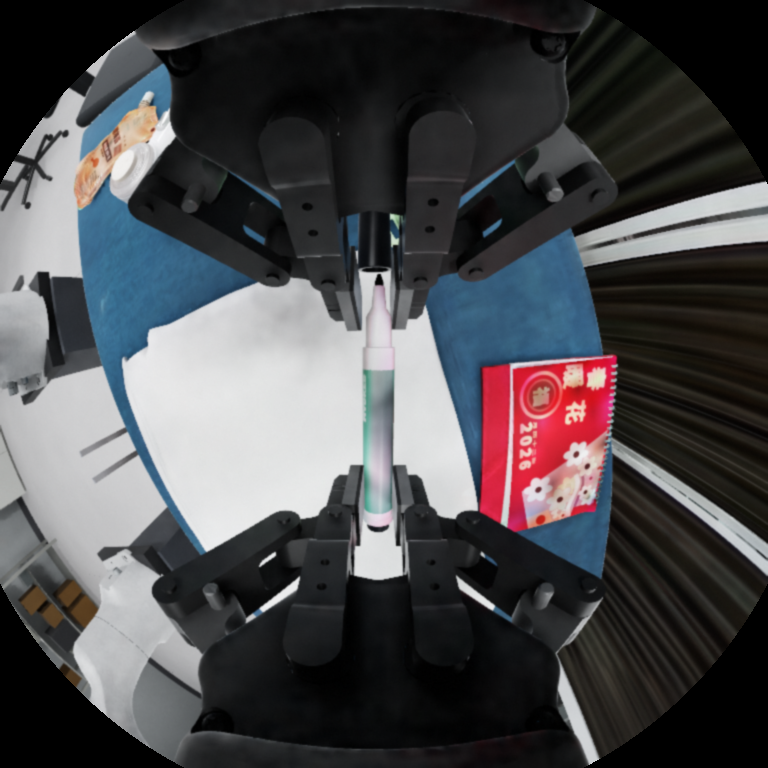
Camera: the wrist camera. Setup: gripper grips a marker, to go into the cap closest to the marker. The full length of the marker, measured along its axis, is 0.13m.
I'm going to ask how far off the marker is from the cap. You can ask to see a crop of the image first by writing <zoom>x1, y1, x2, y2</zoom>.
<zoom>330, 250, 430, 350</zoom>
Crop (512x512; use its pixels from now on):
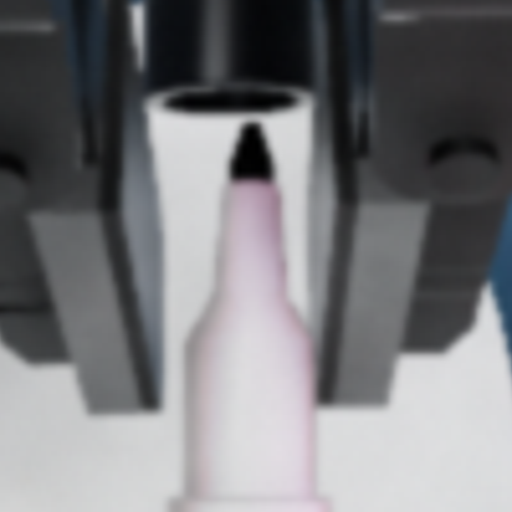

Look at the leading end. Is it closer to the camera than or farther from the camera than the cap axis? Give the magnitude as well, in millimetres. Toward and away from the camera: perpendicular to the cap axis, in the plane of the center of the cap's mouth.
Can't tell exactly from this view: somewhere between 2 mm closer and 9 mm farther. I'd look again from closer, or from another side.

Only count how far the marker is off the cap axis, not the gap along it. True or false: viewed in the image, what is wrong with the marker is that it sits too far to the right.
True

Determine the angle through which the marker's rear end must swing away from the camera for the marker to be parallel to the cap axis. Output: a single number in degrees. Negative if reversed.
2.7

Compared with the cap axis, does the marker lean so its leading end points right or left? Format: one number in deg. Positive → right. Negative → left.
1.6

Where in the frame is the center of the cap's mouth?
(231, 101)

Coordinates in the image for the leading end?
(251, 122)

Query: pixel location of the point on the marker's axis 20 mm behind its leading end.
(249, 340)

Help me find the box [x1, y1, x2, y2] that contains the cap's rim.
[162, 88, 300, 114]

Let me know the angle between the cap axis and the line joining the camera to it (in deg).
79.1

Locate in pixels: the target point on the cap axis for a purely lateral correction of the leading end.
(231, 122)

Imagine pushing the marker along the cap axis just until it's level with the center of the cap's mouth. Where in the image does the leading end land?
(251, 101)

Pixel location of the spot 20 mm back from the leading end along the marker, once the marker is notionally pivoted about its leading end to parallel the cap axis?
(256, 341)
